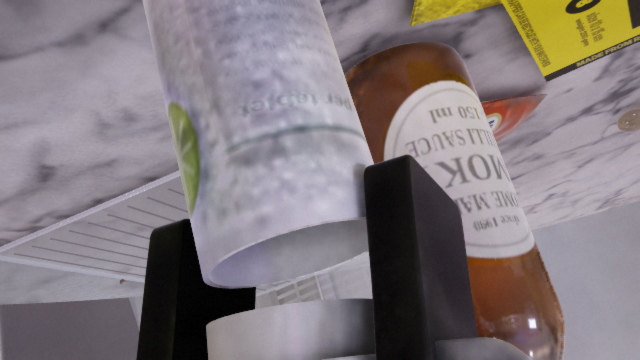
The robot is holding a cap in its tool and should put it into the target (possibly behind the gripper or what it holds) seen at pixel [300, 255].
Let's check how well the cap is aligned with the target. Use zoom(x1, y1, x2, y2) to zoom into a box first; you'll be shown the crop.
zoom(130, 30, 460, 360)
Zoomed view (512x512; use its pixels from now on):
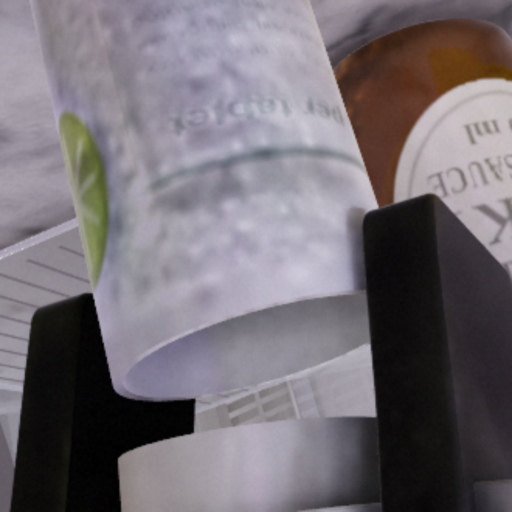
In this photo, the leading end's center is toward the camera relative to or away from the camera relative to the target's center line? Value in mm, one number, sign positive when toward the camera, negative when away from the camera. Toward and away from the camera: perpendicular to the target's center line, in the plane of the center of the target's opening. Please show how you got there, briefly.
Leading end at (261, 445), target at (264, 349)
Gap along the axis ≈ 8.5 mm
Pushed straight in, it lands at (239, 362)
Its miss has a component of 5.5 px away from the camera
Scale that way ≈ 2.46 px/mm
Offset = 5.5 / 2.46 = 2.2 mm
Answer: -2.2
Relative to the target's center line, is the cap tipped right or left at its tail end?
Left
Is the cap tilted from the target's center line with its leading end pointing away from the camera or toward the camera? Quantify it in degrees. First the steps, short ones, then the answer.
If it were straight, the cap would be seen about 81° from end-on
It's seen about 82° from end-on
Its tail end leans 82 - 81 = 1° away from the camera, so its leading end points toward the camera
Answer: 1° toward
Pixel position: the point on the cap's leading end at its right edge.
(401, 426)
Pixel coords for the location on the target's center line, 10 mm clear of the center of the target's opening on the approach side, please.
(291, 449)
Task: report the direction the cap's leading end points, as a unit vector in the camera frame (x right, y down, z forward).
[-0.13, -0.94, 0.32]
